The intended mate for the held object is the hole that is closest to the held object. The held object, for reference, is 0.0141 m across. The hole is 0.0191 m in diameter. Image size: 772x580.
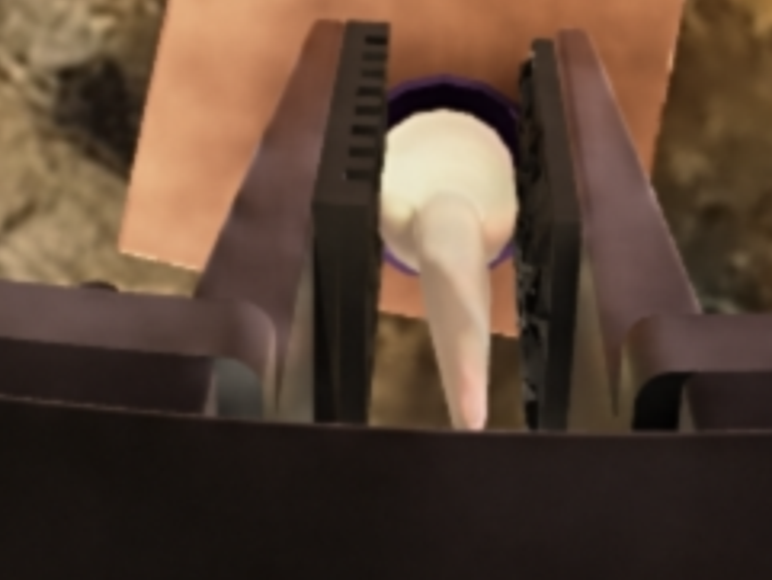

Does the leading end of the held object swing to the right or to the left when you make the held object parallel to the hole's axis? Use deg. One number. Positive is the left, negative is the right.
-1
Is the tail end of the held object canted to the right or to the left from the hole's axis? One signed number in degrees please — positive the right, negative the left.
1
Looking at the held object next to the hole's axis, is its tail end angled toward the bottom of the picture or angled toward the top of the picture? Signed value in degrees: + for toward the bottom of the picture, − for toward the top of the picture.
5
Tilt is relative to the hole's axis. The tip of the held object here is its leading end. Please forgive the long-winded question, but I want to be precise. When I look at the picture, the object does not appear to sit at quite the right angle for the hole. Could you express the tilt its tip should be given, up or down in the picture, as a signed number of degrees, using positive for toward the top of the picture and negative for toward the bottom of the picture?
-5°
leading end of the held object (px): (442, 181)
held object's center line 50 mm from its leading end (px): (454, 300)
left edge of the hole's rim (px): (347, 177)
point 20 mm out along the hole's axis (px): (442, 196)
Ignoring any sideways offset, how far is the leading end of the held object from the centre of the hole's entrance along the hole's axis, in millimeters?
Can't tell exactly from nearly end-on: roughly 0 to 14 mm. A look from the side would settle it.
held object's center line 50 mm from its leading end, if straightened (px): (438, 243)
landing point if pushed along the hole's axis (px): (442, 178)
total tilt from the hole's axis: 5 degrees
